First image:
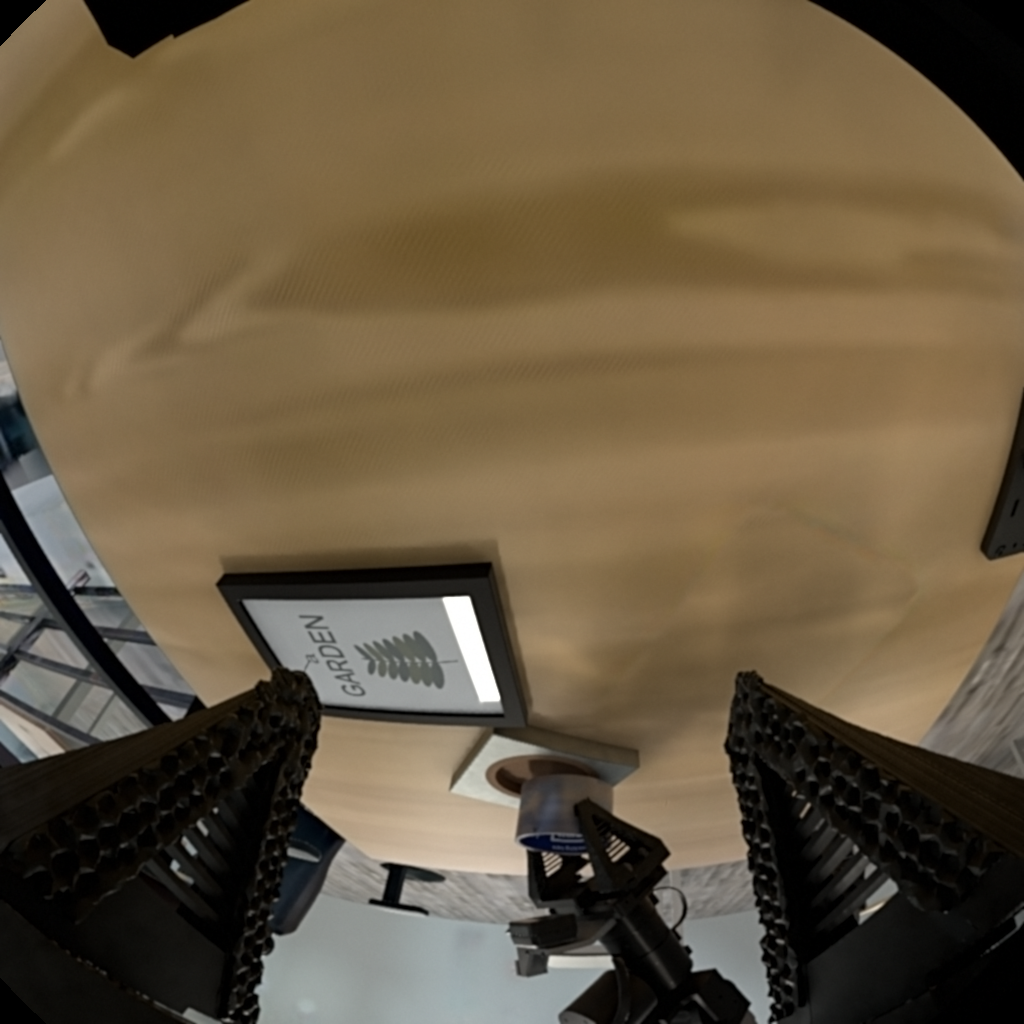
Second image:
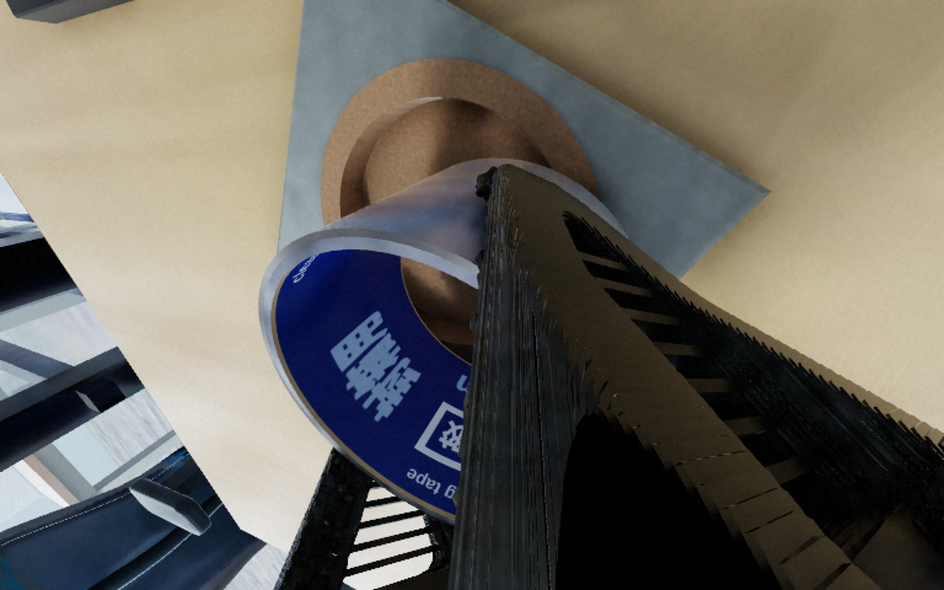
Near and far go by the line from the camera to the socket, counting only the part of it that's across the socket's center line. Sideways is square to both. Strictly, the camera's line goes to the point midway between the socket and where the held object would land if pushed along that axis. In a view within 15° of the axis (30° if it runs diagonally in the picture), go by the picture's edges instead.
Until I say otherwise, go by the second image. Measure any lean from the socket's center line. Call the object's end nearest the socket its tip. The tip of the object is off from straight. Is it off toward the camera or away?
toward

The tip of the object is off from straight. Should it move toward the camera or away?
away

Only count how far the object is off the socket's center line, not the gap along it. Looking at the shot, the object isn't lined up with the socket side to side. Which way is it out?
Right
